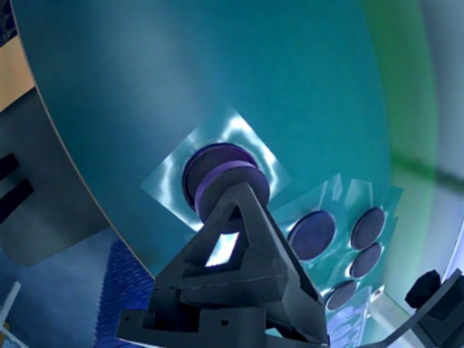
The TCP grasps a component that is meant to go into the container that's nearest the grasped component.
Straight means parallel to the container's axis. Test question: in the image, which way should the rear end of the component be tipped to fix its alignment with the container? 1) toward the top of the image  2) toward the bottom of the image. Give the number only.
1

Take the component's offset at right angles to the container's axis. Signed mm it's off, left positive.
-2.2 mm

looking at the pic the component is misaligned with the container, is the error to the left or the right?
to the right

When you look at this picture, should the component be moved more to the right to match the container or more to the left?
left

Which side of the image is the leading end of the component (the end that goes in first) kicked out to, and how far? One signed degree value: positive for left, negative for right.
8°

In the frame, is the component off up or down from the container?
down
